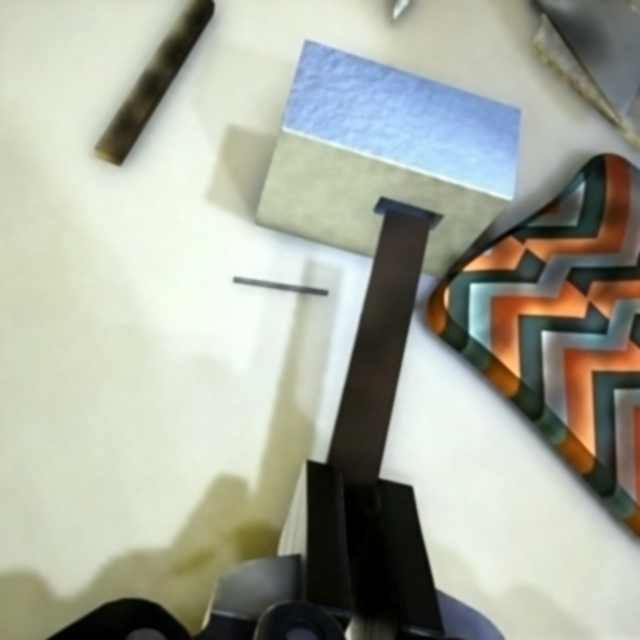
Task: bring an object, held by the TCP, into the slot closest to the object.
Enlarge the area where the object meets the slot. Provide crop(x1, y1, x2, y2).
crop(240, 50, 570, 380)
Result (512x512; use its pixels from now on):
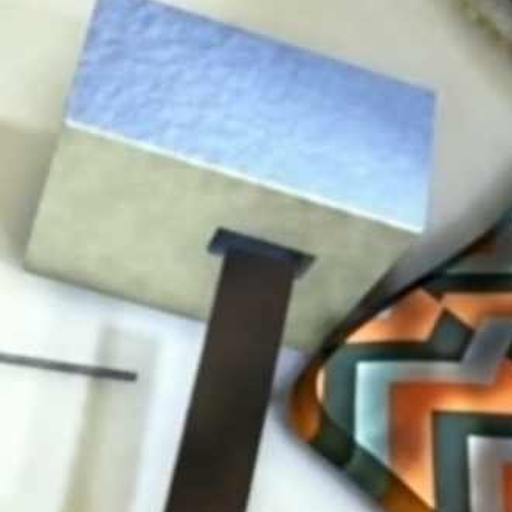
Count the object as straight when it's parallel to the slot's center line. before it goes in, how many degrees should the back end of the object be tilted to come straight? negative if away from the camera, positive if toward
+6°
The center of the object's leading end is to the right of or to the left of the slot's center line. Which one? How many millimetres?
0.2 mm right
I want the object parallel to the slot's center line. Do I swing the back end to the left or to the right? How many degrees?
2° right
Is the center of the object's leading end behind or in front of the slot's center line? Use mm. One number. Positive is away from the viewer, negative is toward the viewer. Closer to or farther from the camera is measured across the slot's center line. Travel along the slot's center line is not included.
-10.0
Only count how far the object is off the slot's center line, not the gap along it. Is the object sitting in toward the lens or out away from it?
in
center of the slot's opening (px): (260,254)
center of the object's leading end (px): (261,255)
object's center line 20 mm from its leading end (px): (234,382)
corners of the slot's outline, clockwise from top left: (218,226), (318,256), (299,280), (203,252)
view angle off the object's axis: 63°
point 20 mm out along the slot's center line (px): (241,367)
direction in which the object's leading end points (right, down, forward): [0.22, -0.93, 0.30]
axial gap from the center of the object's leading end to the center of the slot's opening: 6.8 mm
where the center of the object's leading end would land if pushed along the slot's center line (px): (267,216)
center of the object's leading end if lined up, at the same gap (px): (253,291)
